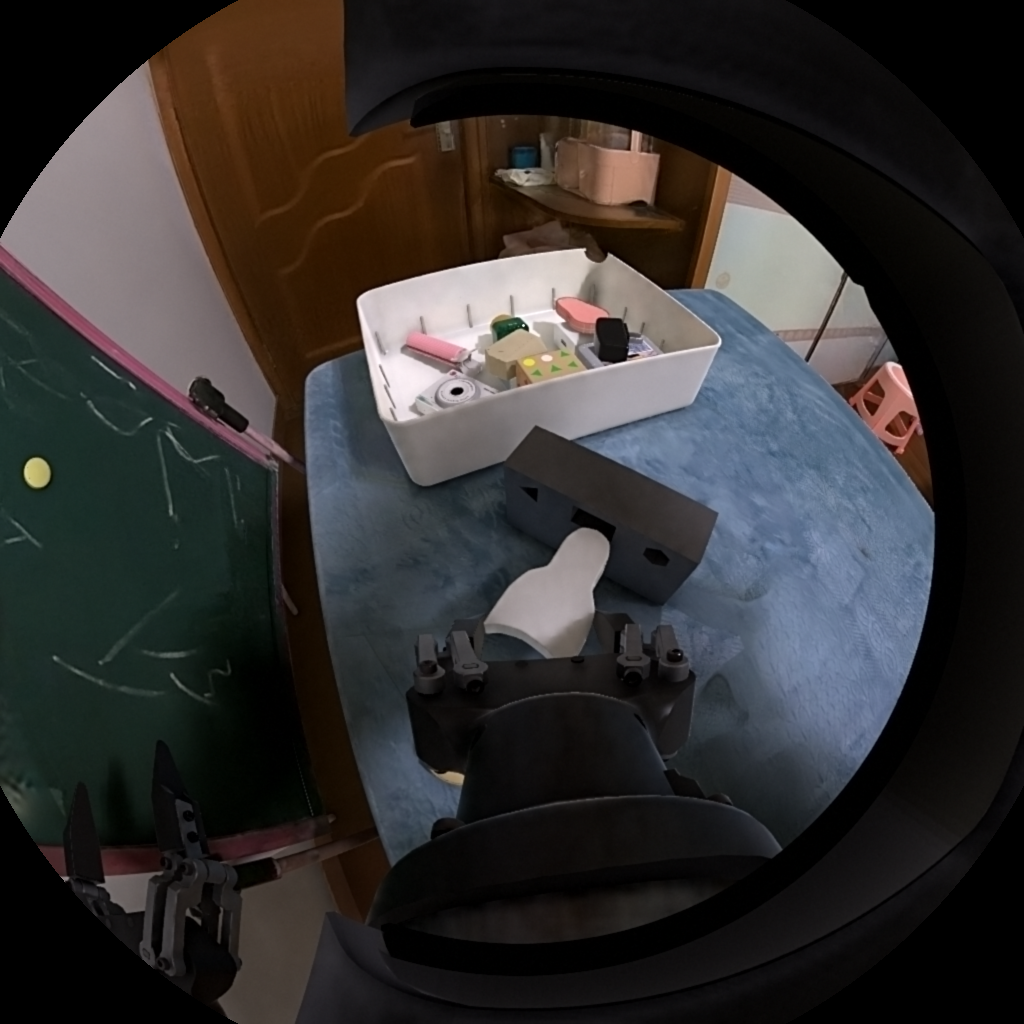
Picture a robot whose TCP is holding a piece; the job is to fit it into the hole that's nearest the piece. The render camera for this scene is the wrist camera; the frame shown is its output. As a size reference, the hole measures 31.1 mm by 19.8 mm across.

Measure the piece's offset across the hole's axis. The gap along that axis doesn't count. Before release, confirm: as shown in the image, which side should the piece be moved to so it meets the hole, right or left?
Left
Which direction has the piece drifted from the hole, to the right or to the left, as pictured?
It has drifted to the right.
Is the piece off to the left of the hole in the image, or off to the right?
It's off to the right.
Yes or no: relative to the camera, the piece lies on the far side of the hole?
Yes
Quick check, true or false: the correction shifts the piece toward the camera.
True
